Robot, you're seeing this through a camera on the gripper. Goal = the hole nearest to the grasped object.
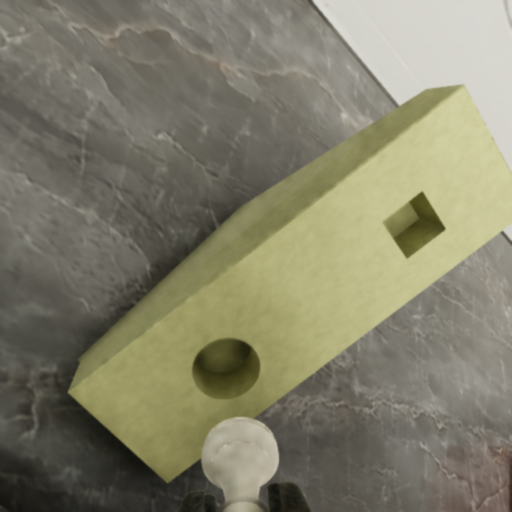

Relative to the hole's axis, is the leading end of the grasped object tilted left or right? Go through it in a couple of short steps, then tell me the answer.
Leading end at (239, 446)
10 mm back along its center line: (240, 476)
If it were straight, that would be at (245, 476)
The difference has a component of 4.3 px left
At about 4.54 px/mm, that's 4.3 / 4.54 = 0.9 mm
Its back end leans asin(0.9 / 10) = 5° that way, so its leading end points right
So: Right
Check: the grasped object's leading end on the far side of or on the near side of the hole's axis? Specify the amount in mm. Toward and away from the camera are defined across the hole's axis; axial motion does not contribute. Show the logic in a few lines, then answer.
Leading end at (239, 446), hole at (226, 369)
Gap along the axis ≈ 34.0 mm
Pushed straight in, it lands at (226, 375)
Its miss has a component of 5.7 px to the far side
Scale that way ≈ 2.86 px/mm
Offset = 5.7 / 2.86 = 2.0 mm
So: Far side, 2.0 mm
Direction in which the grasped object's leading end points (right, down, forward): [-0.06, -0.28, 0.96]
